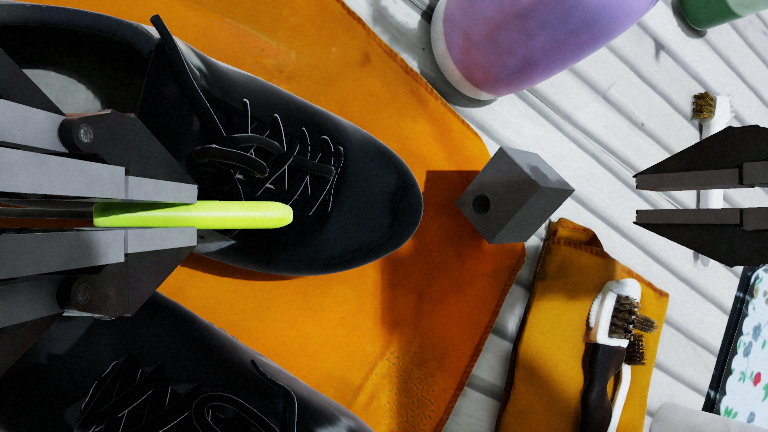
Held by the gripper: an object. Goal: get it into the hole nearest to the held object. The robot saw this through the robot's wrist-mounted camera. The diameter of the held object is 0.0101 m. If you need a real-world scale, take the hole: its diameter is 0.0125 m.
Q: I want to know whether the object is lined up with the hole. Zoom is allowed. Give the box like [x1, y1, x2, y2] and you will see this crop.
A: [120, 2, 550, 432]
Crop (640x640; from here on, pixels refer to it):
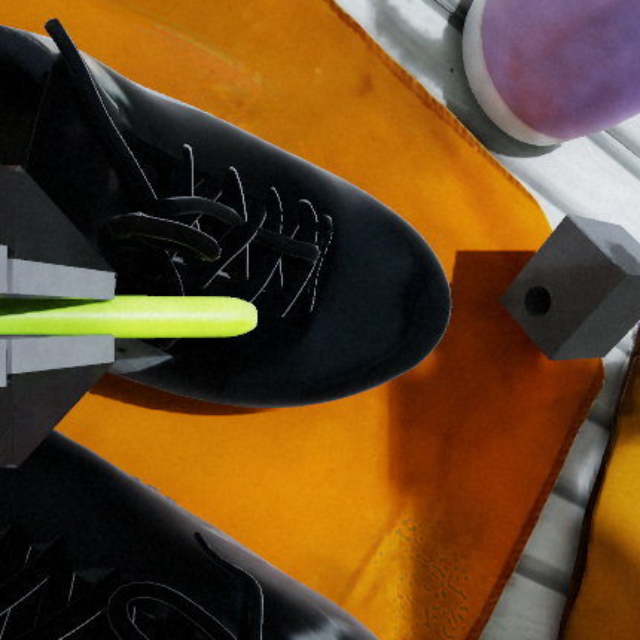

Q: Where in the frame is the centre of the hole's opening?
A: (537, 301)

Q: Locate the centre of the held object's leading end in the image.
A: (254, 317)

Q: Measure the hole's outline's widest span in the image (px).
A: 31

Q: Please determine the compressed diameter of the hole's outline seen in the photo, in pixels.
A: 27

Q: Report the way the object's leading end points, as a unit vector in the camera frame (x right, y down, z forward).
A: [0.85, 0.01, 0.53]

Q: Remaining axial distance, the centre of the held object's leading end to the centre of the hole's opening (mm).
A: 136 mm

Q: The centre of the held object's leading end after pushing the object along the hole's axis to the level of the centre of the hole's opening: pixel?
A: (544, 320)

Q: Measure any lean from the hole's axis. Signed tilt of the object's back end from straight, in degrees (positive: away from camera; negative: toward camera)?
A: +14°

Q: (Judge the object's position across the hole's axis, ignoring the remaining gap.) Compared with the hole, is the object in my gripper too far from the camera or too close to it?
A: It's too close to the camera.

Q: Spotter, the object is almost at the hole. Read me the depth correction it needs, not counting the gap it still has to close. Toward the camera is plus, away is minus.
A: -3 mm

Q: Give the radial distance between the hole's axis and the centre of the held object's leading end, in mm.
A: 8
